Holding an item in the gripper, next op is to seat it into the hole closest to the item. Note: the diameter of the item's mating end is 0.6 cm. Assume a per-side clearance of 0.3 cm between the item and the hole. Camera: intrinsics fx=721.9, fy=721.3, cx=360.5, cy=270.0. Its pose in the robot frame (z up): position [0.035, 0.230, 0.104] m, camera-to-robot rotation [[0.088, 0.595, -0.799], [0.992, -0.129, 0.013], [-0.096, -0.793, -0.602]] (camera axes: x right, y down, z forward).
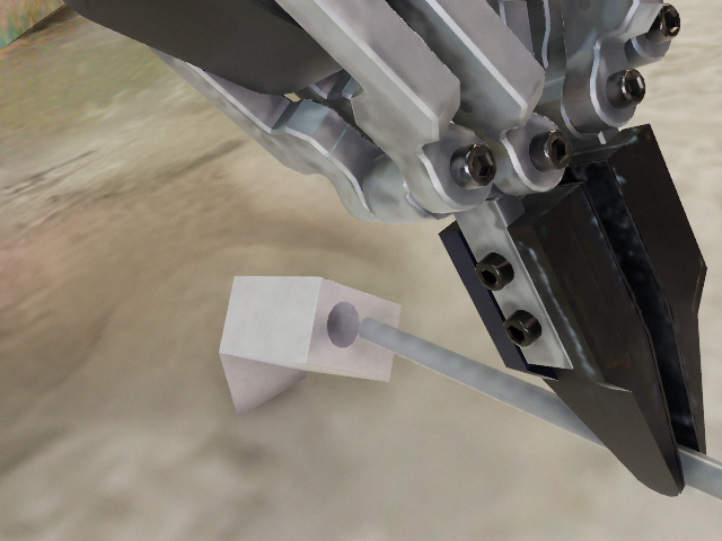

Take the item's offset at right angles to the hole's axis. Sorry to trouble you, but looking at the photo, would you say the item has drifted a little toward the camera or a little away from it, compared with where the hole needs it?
away
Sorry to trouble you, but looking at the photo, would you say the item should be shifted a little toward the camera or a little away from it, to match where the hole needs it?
toward
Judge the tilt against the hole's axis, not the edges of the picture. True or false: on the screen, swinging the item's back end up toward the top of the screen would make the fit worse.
False
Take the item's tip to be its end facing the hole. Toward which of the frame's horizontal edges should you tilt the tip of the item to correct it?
Toward the bottom edge
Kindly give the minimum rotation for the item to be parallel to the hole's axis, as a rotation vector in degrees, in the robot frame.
[3, -8, 12]
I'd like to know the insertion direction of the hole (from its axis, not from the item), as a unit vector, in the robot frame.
[-0.60, -0.73, -0.33]
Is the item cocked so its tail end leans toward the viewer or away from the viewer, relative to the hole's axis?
Toward
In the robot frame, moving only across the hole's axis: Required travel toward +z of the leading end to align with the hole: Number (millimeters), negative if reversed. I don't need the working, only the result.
3
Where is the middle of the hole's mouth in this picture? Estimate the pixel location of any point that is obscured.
(343, 324)
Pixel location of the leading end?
(364, 326)
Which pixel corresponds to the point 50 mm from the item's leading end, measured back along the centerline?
(520, 394)
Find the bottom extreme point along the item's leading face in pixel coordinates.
(361, 338)
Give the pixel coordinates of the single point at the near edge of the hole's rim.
(327, 323)
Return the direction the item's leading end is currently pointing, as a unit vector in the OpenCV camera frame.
[-0.64, -0.22, 0.74]
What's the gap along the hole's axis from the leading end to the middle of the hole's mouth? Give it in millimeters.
2 mm
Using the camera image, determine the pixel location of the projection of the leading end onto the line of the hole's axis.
(350, 325)
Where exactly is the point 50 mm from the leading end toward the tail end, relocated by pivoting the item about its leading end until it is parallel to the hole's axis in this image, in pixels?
(541, 339)
